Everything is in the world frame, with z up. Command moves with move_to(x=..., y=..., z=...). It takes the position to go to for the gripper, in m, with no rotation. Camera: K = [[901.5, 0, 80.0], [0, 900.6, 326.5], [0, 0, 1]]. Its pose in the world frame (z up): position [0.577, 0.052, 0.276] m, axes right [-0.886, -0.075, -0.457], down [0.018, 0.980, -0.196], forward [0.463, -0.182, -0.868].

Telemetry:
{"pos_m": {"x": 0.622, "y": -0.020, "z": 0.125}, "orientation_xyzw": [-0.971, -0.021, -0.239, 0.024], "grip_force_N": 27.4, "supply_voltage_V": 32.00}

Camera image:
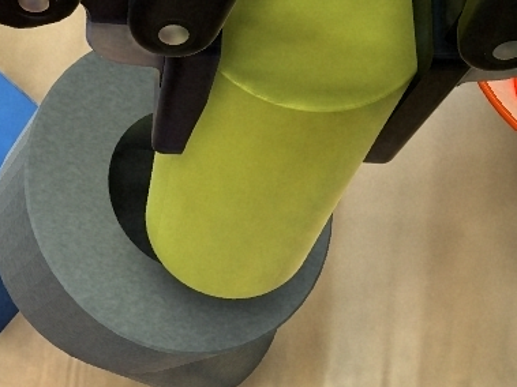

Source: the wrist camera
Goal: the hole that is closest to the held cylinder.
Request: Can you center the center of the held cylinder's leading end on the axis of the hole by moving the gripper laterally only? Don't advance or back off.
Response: move_to(x=0.627, y=-0.029, z=0.130)

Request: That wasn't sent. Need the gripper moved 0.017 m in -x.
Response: move_to(x=0.605, y=-0.020, z=0.125)
